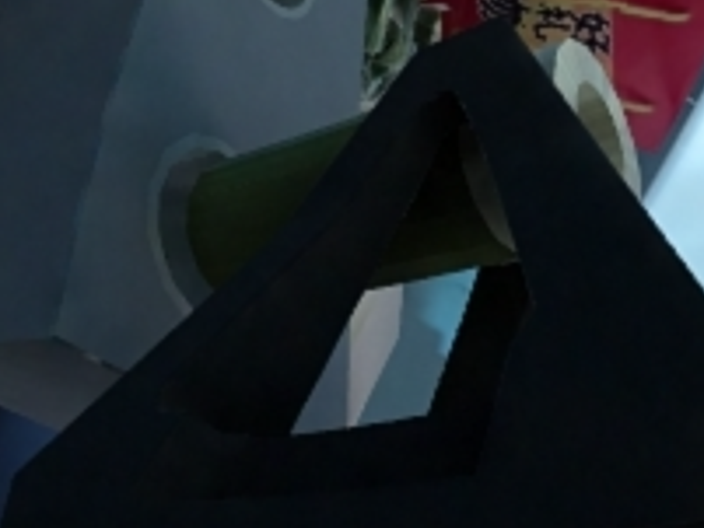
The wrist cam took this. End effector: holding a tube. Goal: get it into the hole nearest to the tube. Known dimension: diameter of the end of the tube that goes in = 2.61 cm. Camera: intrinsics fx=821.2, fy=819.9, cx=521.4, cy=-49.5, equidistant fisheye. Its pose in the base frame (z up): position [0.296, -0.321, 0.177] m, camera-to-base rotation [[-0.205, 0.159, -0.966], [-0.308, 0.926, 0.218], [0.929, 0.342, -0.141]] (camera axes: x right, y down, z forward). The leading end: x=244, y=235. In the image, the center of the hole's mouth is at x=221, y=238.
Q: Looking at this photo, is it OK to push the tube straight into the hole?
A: Not yet. Swing the tube's rear end 8° further from the camera, pivoting on its leading end. Then push it straight in.

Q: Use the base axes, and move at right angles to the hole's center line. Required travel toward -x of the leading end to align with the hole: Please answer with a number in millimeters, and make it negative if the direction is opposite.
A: 0

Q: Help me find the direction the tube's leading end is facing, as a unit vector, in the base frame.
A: [-0.08, 0.67, -0.73]

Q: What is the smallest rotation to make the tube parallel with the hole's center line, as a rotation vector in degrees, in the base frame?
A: [-4, -5, -5]

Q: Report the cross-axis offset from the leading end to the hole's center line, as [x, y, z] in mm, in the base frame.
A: [-0.1, -0.2, -0.2]
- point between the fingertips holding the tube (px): x=515, y=105
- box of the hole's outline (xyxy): [158, 148, 275, 329]
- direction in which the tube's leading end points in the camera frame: [-0.87, 0.36, 0.32]
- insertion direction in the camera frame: [-0.93, 0.32, 0.20]
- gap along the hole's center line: 5 mm
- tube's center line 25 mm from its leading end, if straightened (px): x=373, y=205
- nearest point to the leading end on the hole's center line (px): x=243, y=233
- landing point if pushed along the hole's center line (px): x=221, y=239
